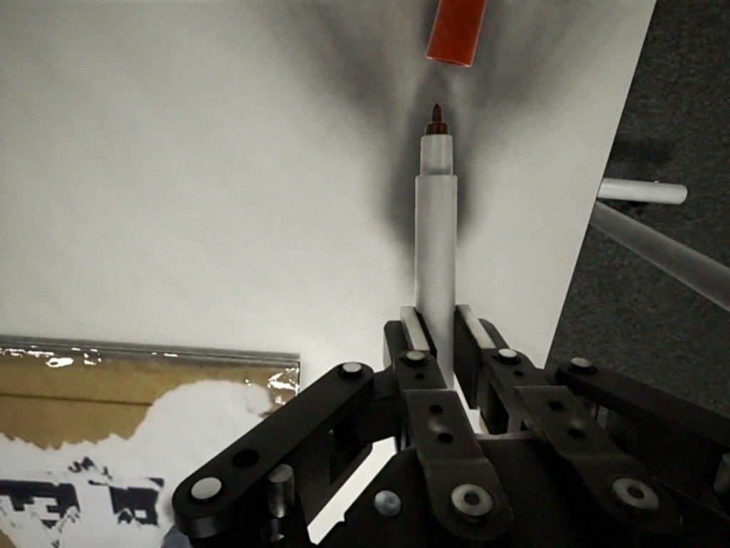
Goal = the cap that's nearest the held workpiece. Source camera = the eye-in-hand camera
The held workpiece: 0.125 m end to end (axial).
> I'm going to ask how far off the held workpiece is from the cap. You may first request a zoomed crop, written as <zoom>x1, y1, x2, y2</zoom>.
<zoom>330, 30, 500, 200</zoom>
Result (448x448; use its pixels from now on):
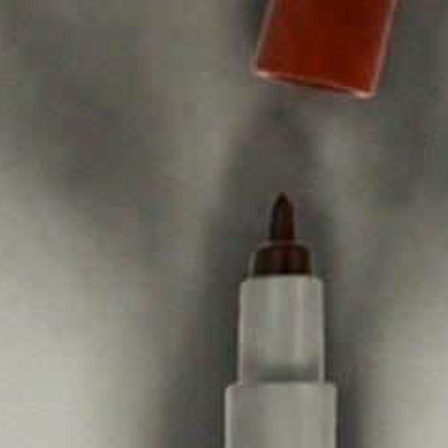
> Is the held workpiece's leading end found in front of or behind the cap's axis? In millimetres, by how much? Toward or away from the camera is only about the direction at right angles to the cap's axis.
Hard to tell from this view: somewhere between 9.0 mm in front and 6.0 mm behind. A closer look or another angle would help.
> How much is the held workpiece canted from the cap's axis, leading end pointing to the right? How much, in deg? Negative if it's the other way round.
-13.7
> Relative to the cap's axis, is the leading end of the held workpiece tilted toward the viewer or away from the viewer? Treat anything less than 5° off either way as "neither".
away
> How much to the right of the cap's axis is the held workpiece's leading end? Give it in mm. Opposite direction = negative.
-0.5
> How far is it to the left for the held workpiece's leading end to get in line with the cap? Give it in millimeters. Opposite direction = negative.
-0.5
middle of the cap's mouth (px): (312, 84)
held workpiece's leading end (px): (282, 190)
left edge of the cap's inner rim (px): (267, 75)
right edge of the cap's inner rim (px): (356, 93)
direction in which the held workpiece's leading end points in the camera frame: [-0.01, -0.99, -0.11]
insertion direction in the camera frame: [0.19, -0.90, -0.40]
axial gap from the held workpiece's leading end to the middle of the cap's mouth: 13.5 mm
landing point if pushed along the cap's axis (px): (308, 82)
